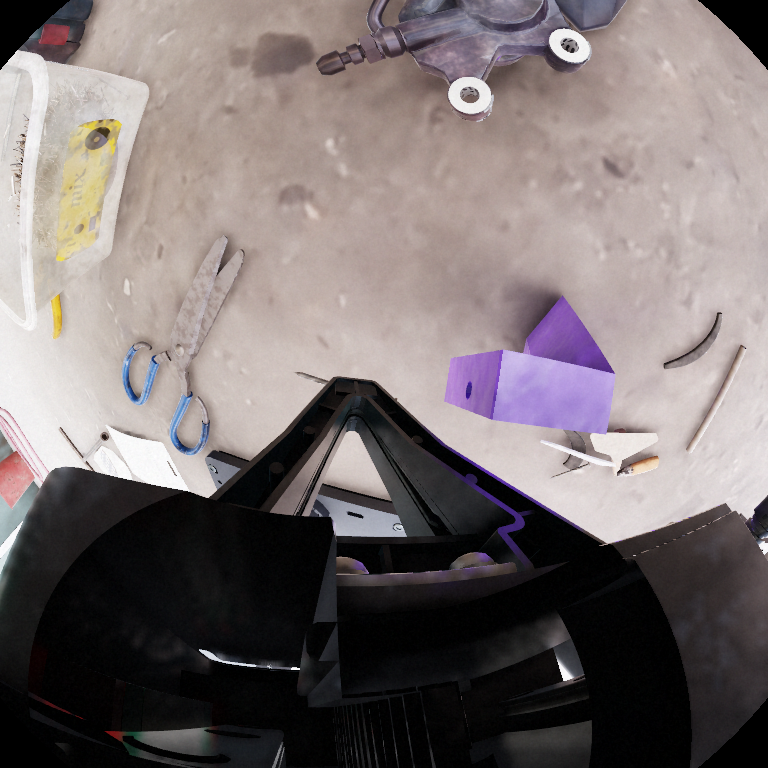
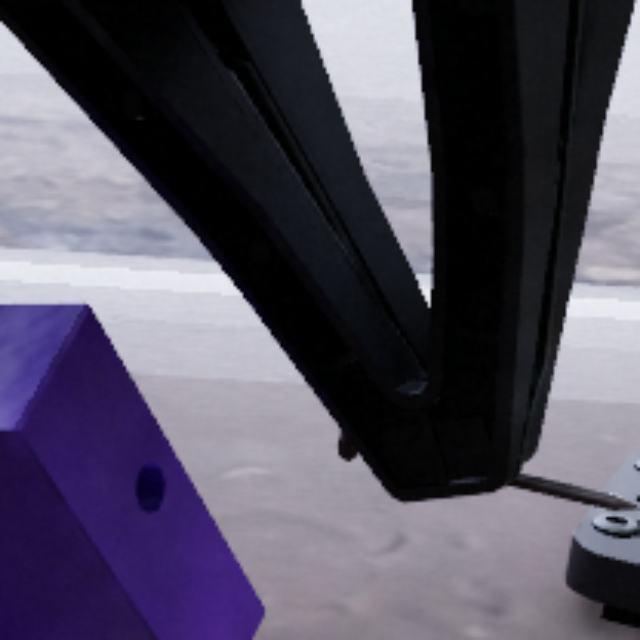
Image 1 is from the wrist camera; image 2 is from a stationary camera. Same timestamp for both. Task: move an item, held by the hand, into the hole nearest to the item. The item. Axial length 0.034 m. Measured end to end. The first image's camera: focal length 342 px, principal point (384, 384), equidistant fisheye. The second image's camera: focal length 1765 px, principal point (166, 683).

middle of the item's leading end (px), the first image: (395, 404)
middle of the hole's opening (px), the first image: (468, 390)
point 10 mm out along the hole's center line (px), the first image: (438, 385)
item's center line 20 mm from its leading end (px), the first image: (333, 385)
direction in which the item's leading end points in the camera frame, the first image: [0.95, 0.30, -0.03]
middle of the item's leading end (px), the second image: (347, 441)
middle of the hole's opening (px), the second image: (150, 487)
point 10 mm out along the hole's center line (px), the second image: (226, 491)
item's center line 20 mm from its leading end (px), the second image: (514, 479)
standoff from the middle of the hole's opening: 22.2 mm
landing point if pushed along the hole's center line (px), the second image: (176, 435)
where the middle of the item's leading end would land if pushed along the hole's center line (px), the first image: (464, 414)
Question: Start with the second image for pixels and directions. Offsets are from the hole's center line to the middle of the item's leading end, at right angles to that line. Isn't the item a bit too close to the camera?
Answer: No
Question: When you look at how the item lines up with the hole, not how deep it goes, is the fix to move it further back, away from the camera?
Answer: No
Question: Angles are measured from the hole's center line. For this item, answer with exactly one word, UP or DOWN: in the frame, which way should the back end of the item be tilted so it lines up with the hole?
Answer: UP
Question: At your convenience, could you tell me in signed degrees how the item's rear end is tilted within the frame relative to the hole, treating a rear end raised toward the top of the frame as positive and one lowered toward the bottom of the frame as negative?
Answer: -9.7°
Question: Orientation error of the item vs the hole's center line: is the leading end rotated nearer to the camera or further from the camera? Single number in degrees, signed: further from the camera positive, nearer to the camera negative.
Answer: 1.9
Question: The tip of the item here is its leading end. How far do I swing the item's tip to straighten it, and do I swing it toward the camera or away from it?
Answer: 1.9°, toward the camera
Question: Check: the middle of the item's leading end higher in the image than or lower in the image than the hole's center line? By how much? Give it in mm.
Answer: 6.1 mm higher
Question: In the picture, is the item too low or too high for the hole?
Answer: It's too high in the picture.
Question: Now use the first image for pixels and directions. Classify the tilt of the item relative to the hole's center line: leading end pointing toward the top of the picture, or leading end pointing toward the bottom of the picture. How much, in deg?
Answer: 8.8 degrees down
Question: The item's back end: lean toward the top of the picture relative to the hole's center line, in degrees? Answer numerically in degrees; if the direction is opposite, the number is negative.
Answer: 8.8
